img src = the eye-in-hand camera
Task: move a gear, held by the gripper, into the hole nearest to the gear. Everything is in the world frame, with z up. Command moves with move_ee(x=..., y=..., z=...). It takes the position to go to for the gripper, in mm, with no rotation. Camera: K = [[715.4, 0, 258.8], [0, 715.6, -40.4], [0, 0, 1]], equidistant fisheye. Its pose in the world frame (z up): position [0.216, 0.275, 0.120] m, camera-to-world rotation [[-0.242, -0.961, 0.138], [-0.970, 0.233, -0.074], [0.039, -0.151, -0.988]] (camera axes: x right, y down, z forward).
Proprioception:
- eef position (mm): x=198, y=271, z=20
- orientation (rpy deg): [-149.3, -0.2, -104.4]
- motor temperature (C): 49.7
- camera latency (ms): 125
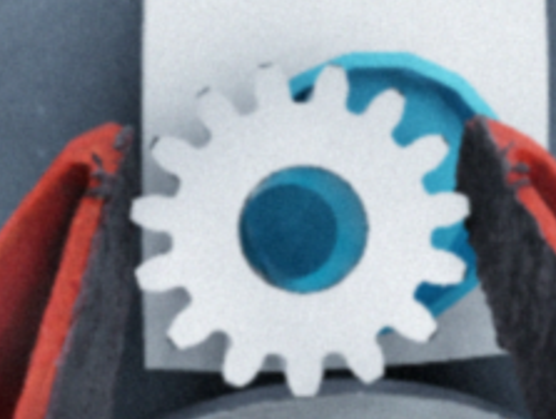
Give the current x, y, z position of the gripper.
x=198, y=271, z=20
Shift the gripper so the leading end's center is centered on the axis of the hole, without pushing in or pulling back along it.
move_ee(x=197, y=255, z=20)
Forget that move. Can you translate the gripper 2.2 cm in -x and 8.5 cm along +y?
move_ee(x=176, y=356, z=20)
